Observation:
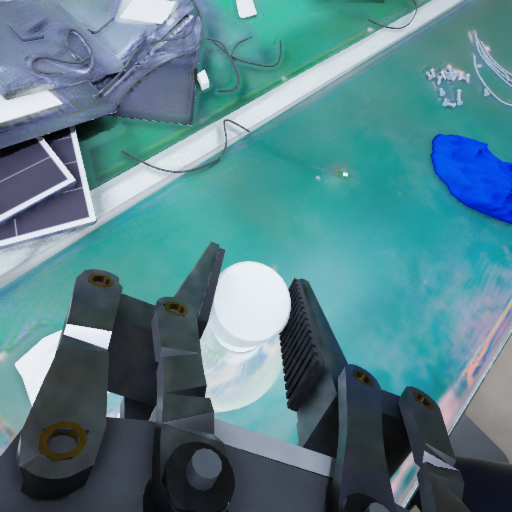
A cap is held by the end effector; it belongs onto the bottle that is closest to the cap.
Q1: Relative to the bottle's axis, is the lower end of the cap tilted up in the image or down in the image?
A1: up
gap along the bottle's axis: 38 mm
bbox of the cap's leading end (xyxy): [204, 269, 280, 347]
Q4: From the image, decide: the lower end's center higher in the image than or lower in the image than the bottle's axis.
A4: lower
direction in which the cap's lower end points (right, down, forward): [-0.26, 0.29, 0.92]
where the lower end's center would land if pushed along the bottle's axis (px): x=234, y=326
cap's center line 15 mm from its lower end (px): x=251, y=301
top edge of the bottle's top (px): x=240, y=298
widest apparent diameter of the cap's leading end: 79 px
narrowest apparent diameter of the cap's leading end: 75 px
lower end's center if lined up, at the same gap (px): x=249, y=304
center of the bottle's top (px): x=239, y=324
